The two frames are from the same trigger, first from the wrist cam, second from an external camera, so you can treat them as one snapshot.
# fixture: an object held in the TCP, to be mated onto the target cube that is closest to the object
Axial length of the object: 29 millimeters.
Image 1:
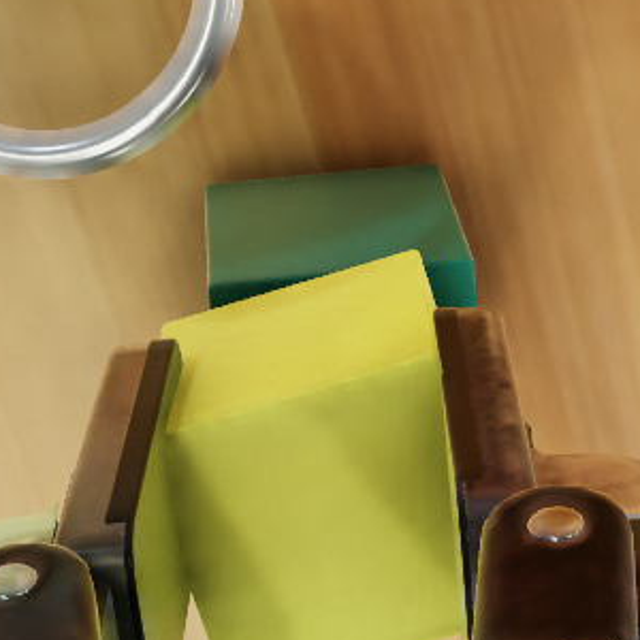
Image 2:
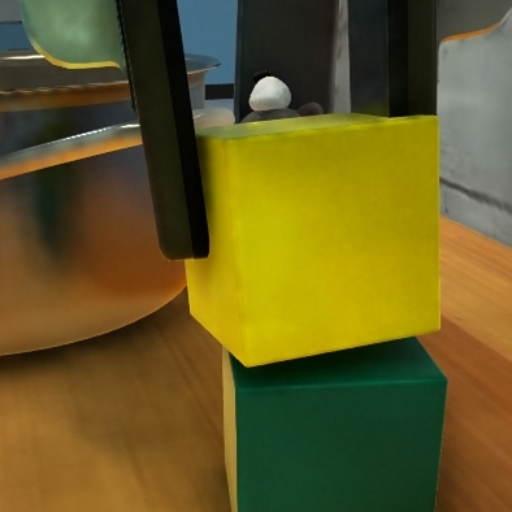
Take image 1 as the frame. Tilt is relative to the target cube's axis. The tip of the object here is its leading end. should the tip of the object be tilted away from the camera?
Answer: no
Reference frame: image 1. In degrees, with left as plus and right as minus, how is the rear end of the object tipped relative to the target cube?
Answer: +3°
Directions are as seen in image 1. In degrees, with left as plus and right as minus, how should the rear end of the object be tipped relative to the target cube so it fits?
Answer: -3°
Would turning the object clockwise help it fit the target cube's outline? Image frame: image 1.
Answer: Yes.
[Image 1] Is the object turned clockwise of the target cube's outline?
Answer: No.
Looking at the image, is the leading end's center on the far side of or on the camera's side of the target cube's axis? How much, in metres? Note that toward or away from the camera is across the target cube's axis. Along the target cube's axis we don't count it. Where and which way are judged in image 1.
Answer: 0.001 m to the camera's side
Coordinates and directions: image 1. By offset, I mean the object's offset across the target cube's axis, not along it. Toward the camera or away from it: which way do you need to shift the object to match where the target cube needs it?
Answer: Away
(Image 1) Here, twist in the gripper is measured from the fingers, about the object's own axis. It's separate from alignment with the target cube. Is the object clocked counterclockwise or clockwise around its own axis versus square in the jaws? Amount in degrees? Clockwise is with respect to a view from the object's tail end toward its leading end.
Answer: 11° counterclockwise
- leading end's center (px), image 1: (327, 402)
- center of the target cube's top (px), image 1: (350, 392)
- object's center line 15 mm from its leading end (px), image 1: (329, 464)
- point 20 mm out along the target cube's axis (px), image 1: (367, 489)
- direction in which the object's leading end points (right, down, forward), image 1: [-0.08, -0.22, 0.97]
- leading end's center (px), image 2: (306, 323)
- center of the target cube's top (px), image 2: (323, 341)
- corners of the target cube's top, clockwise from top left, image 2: (220, 310), (394, 302), (451, 378), (234, 389)
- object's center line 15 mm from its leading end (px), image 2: (300, 224)
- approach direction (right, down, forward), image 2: [0.02, 0.92, 0.39]
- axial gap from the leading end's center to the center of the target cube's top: 0.003 m
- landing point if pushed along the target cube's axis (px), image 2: (305, 340)
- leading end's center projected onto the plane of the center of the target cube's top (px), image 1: (325, 389)
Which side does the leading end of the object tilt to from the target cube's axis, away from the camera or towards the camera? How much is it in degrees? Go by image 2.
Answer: 5° towards
